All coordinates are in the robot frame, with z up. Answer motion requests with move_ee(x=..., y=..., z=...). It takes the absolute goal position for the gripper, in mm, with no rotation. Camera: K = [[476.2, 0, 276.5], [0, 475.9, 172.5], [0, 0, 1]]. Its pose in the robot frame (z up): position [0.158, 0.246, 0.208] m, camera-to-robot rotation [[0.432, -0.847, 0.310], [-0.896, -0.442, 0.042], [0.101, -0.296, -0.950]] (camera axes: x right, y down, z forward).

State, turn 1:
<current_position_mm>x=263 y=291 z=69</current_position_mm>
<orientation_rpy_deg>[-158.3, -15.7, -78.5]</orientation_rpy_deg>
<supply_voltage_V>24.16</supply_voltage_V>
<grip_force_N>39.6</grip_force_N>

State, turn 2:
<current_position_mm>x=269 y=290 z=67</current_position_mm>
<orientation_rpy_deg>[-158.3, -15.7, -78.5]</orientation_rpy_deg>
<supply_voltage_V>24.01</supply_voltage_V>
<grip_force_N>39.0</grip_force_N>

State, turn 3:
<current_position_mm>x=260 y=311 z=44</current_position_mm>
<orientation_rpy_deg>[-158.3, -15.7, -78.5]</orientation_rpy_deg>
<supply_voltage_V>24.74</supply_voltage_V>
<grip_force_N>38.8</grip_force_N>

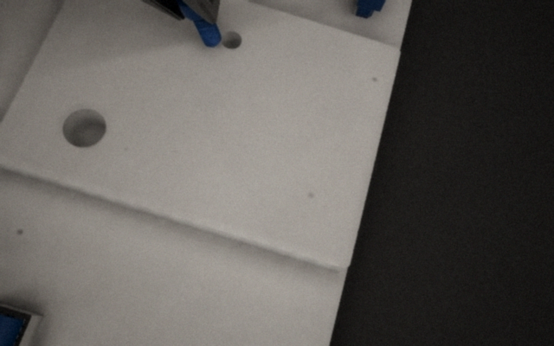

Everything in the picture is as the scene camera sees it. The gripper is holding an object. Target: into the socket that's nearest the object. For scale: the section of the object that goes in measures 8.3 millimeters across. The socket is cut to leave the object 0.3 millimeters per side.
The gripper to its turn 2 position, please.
move_ee(x=269, y=290, z=67)

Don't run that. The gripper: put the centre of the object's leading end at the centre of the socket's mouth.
move_ee(x=266, y=305, z=41)

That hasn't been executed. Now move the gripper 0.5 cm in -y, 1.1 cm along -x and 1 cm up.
move_ee(x=249, y=306, z=54)
